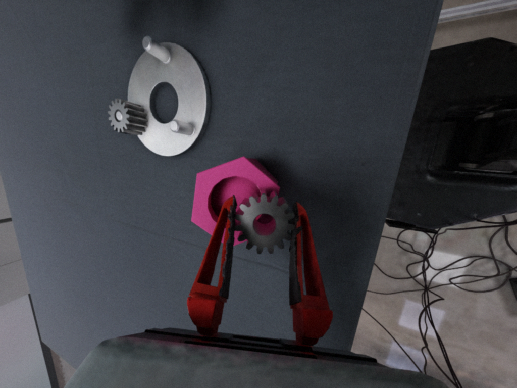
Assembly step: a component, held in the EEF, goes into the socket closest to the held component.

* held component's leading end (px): (264, 214)
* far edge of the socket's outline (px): (243, 229)
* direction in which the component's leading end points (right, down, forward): [0.03, -0.14, 0.99]
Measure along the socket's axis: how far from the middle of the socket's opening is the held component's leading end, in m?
Hard to tell from nearly end-on: about 0.000 to 0.014 m. A side view would settle it.
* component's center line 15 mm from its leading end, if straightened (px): (267, 220)
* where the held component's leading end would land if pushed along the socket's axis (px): (262, 212)
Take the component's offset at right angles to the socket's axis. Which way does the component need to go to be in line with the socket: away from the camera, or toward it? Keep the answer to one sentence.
It needs to go toward the camera.
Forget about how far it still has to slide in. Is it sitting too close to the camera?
No
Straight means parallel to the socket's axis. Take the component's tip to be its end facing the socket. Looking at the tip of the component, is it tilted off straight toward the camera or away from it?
Away
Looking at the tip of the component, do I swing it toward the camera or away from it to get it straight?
Toward
